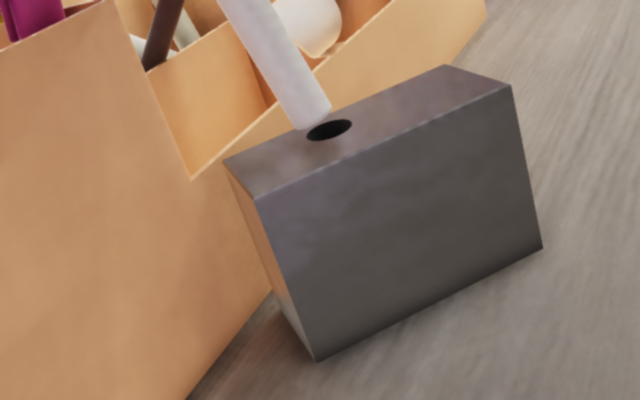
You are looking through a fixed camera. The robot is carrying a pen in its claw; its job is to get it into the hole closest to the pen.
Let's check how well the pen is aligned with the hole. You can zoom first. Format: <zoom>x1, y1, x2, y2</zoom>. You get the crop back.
<zoom>220, 0, 440, 220</zoom>
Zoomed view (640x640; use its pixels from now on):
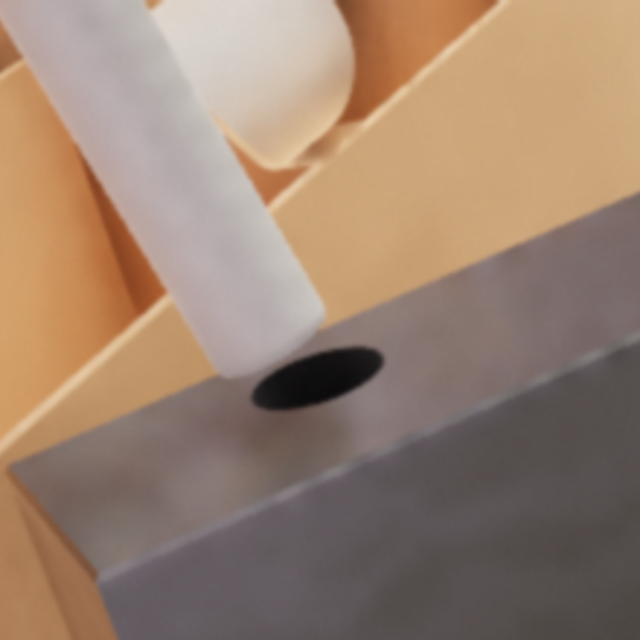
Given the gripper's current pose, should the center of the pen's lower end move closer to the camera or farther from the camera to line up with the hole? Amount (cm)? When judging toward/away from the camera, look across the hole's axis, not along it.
0.25 cm farther
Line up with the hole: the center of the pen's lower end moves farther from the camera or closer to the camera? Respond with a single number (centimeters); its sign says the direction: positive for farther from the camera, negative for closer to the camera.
0.25
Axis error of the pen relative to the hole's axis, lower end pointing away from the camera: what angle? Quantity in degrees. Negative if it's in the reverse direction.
-9.2
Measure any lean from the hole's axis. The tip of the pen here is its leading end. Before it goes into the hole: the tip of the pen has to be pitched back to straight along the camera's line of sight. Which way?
Away from the lens
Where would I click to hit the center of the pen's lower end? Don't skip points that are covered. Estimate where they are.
(277, 350)
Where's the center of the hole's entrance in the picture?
(317, 378)
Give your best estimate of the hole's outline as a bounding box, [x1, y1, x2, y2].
[250, 347, 384, 410]
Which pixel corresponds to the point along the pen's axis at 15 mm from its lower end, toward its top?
(178, 185)
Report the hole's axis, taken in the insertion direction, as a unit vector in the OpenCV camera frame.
[0.29, 0.85, 0.43]
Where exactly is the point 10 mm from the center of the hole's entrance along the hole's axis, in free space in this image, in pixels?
(280, 264)
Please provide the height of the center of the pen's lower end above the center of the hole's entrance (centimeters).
0.42
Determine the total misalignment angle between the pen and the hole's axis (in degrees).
15.7
